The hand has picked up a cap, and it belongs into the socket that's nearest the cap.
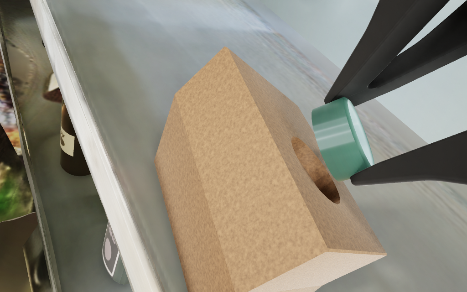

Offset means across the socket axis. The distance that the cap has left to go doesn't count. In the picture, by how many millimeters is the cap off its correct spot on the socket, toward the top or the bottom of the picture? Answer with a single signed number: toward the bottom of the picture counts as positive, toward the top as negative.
-5.0 mm
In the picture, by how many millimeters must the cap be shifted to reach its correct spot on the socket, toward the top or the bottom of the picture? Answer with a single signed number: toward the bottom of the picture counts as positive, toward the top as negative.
+5.0 mm
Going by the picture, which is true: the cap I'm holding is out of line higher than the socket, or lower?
higher
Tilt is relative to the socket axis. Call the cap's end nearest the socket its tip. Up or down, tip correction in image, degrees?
Down 15°
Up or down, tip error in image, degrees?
Up 15°
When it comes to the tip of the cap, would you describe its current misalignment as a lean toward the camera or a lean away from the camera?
Away
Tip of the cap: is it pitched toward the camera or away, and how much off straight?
Away, 4°
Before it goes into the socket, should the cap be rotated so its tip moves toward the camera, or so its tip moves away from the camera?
It should be rotated so its tip moves toward the camera.
